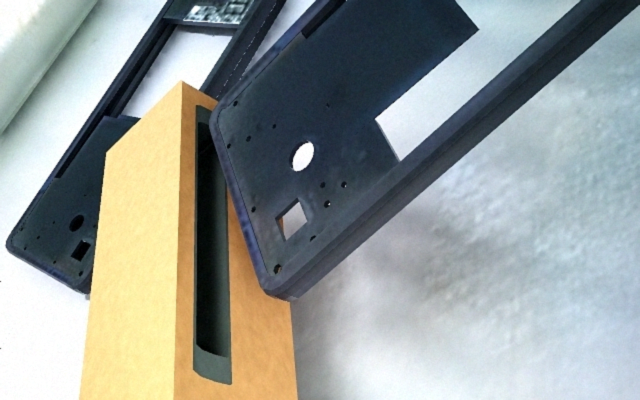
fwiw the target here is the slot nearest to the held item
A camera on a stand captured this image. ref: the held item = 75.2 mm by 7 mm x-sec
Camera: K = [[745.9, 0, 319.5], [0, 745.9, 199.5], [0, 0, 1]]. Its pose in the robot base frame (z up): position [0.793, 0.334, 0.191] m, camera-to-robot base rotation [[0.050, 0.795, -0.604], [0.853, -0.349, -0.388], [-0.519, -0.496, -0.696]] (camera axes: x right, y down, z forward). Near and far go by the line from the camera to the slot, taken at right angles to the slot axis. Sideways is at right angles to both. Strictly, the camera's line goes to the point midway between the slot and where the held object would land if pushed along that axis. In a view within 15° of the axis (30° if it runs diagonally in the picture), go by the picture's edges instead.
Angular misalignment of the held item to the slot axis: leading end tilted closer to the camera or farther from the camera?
closer

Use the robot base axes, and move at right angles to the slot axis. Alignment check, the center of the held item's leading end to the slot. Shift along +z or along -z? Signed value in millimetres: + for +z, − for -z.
+1.4

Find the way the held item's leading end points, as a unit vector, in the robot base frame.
[0.27, -0.94, -0.19]

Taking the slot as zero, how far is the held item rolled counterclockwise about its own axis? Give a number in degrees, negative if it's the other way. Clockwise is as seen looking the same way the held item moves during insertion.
+4.1

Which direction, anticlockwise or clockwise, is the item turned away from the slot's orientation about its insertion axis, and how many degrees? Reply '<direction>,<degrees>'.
anticlockwise,4.1

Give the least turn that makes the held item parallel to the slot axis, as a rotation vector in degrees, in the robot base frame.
[3, 3, -12]

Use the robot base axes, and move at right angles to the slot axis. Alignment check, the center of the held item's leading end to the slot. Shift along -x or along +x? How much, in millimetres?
2.4 mm +x

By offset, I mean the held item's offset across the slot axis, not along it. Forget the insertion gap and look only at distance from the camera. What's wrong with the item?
Too far from the camera.

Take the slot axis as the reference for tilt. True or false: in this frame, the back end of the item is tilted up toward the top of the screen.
True

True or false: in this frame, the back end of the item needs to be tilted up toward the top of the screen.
False

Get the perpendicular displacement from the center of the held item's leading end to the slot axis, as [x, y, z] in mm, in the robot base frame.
[2.4, -0.2, 1.4]

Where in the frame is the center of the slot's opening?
(211, 226)

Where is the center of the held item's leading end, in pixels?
(237, 204)

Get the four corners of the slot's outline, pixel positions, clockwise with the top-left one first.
(197, 119), (223, 133), (228, 358), (196, 348)

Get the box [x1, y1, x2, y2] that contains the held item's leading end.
[204, 122, 279, 305]

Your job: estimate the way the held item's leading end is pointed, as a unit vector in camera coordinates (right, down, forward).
[-0.70, 0.64, 0.34]

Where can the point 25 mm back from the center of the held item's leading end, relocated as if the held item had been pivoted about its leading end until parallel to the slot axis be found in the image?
(299, 155)

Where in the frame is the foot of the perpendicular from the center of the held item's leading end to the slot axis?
(233, 209)

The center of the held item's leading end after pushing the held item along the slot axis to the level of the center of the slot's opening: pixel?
(215, 221)

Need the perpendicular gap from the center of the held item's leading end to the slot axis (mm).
2.8
